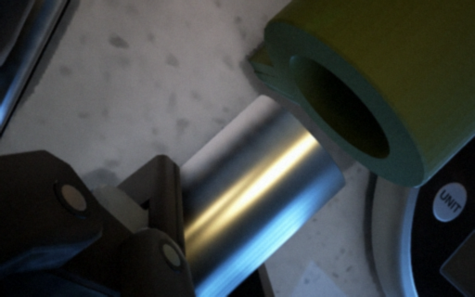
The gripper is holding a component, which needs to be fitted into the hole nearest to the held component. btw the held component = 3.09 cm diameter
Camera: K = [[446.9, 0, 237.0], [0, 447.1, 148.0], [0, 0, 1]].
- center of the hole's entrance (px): (336, 108)
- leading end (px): (301, 140)
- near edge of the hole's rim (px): (354, 92)
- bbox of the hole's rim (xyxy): [289, 55, 389, 158]
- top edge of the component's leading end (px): (259, 96)
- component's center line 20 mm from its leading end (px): (243, 194)
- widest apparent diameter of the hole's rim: 138 px
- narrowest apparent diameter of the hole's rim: 41 px
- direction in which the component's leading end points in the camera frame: [0.74, -0.67, 0.07]
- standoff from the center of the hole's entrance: 0.010 m
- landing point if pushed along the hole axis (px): (330, 113)
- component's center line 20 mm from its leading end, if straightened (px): (243, 194)

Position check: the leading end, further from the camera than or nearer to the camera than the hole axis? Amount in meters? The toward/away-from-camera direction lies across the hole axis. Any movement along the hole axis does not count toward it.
further, 0.007 m

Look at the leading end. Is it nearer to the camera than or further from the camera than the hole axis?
further
